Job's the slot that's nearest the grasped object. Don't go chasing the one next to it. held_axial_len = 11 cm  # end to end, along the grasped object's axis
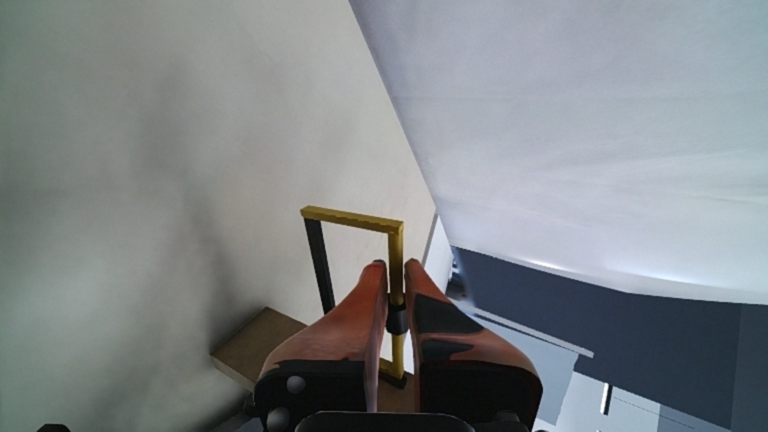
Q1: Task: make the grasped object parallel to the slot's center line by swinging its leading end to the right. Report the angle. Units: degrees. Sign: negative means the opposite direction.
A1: -5

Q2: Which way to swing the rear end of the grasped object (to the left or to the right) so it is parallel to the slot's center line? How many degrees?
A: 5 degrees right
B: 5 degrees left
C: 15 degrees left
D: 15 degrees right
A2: A

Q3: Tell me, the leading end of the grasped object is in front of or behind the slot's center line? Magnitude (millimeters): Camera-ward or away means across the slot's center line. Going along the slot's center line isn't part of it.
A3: behind, 2.3 mm

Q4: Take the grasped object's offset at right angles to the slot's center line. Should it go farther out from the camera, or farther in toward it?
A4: Farther in toward the camera, 2.3 mm.

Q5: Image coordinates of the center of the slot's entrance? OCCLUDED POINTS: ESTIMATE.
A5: (366, 364)

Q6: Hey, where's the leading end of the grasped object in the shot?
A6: (364, 359)

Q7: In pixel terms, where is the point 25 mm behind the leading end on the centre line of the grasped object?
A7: (361, 334)

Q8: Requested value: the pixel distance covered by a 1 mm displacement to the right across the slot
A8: 1.5

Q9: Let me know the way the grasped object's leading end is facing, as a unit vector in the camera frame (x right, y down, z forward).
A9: [0.04, 0.89, 0.45]

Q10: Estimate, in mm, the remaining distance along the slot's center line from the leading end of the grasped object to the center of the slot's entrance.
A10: 2.5 mm

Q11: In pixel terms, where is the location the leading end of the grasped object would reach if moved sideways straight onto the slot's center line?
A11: (366, 362)

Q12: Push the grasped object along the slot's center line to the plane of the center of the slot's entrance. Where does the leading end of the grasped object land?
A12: (364, 361)
